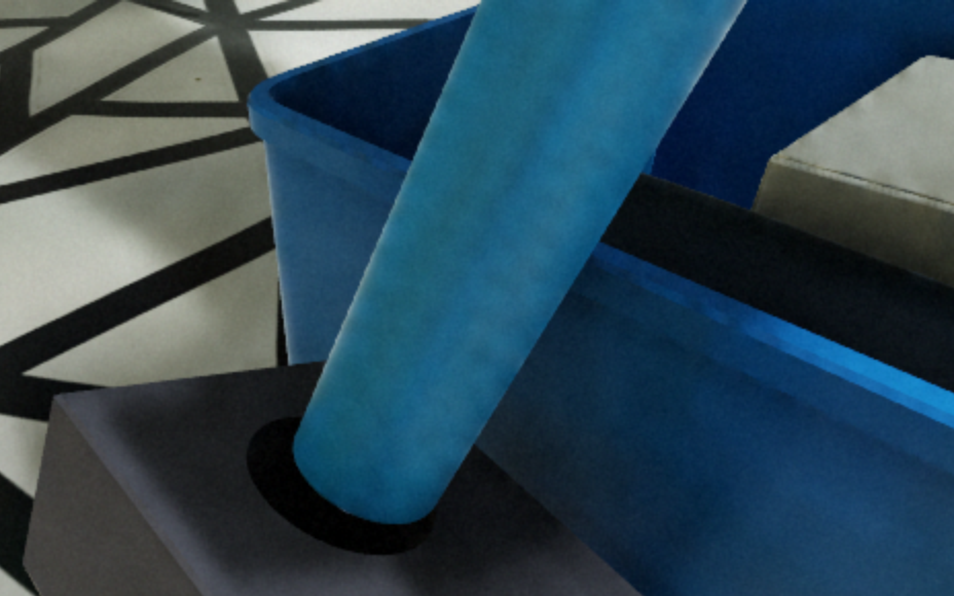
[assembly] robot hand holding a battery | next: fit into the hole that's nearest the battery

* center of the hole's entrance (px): x=343, y=480
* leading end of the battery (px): x=364, y=471
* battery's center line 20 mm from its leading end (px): x=438, y=327
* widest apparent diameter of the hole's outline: 203 px
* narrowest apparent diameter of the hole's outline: 116 px
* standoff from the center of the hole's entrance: 1.3 mm
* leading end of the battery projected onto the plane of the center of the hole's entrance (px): x=360, y=479
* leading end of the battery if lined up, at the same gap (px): x=347, y=472
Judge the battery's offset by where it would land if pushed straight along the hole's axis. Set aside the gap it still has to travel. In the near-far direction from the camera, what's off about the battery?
It's too far from the camera.
